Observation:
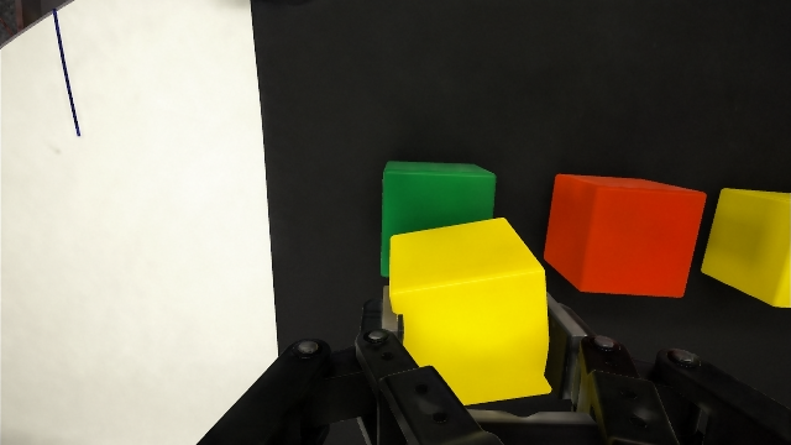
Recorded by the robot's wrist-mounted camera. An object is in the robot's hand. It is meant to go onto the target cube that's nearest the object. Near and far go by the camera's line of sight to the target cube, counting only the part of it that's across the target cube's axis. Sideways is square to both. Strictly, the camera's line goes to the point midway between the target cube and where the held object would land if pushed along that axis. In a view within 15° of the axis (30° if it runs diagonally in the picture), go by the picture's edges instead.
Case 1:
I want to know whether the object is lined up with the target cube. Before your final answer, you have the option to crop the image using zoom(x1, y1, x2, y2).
zoom(290, 65, 670, 445)
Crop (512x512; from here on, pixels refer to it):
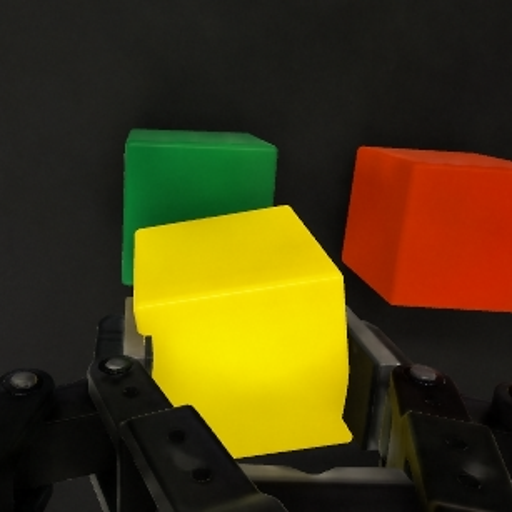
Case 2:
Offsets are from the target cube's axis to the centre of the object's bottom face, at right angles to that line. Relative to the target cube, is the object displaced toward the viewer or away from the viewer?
Away from the viewer
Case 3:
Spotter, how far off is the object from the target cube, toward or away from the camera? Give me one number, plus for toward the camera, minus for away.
-22 mm
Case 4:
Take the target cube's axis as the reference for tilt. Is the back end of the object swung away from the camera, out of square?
Yes
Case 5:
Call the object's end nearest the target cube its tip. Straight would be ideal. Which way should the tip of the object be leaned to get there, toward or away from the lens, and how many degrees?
Away from the lens, 6°
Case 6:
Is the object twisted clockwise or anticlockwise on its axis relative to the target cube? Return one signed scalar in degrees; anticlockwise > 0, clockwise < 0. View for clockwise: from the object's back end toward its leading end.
+12
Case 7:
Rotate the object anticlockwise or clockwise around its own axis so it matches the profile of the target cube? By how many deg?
clockwise, 12°
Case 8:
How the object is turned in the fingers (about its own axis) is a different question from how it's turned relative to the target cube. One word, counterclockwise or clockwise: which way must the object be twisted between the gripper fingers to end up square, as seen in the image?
clockwise
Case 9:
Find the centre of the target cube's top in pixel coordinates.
(198, 218)
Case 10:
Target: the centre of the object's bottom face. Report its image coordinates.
(221, 285)
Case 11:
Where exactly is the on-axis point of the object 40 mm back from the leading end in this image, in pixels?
(242, 355)
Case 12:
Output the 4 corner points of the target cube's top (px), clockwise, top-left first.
(125, 140), (279, 146), (266, 291), (121, 286)
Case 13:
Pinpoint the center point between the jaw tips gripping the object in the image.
(231, 326)
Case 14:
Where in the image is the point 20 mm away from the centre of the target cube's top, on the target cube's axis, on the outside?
(204, 234)
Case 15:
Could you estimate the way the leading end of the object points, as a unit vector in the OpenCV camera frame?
[-0.01, -0.34, 0.94]
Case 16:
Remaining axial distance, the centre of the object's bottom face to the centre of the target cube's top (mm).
Can't tell exactly from nearly end-on: about 0 to 14 mm. A look from the side would settle it.
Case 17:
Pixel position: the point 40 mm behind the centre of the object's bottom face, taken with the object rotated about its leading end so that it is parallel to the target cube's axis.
(241, 339)
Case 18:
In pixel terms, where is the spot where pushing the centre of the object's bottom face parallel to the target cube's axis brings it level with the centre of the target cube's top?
(218, 278)
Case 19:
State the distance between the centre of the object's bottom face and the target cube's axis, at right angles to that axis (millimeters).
22 mm
